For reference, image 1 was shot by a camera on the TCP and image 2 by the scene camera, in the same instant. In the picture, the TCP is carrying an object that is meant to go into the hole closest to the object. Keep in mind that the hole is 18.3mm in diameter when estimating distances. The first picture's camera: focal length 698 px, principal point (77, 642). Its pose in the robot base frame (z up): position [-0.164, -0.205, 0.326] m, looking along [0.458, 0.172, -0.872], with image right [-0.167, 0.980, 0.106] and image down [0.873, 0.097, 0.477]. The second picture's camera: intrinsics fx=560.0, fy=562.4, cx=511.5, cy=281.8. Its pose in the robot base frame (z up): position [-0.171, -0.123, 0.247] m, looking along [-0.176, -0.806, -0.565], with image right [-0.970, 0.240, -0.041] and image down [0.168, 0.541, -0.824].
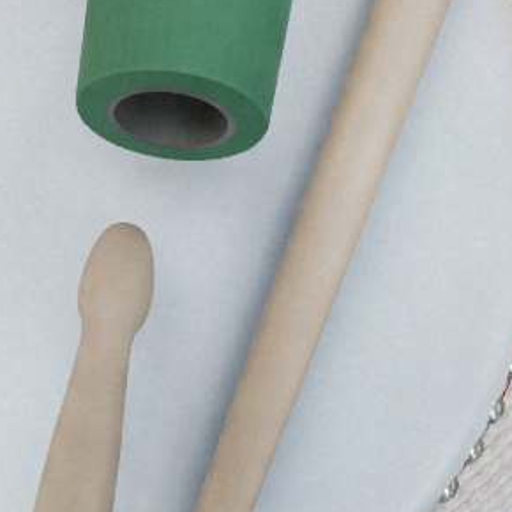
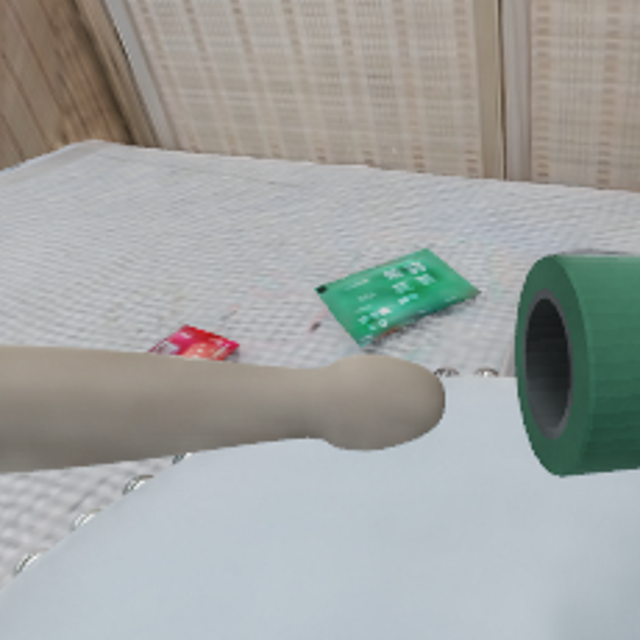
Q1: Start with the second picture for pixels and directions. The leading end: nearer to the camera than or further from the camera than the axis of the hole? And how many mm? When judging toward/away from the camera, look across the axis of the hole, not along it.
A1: further, 8.0 mm

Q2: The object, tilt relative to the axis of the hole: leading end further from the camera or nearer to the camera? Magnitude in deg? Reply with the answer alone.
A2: nearer, 2°

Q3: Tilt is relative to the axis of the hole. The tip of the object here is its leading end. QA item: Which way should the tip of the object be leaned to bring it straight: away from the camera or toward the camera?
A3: The tip should be leaned 2° away from the camera.

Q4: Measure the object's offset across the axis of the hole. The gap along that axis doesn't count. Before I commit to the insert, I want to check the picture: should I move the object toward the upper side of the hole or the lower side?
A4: Move it toward the upper side in the picture.

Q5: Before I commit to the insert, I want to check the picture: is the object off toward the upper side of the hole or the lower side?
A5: It's off toward the lower side in the picture.

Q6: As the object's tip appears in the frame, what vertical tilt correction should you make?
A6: Tip tilted up

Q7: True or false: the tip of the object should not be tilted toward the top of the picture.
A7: False
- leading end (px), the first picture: (128, 225)
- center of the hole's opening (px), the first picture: (170, 121)
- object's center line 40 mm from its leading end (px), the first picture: (83, 457)
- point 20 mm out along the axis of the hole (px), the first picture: (148, 260)
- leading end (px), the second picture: (445, 400)
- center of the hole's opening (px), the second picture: (545, 363)
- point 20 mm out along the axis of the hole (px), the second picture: (402, 369)
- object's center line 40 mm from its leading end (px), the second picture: (137, 405)
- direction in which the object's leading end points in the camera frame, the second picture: [0.97, 0.03, 0.24]
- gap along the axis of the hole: 13.1 mm
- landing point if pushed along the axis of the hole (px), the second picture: (529, 395)
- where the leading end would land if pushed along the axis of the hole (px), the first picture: (141, 138)

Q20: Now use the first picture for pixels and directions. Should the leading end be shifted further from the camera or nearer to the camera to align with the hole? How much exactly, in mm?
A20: nearer, 8.1 mm

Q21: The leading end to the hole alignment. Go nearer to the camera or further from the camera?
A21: nearer
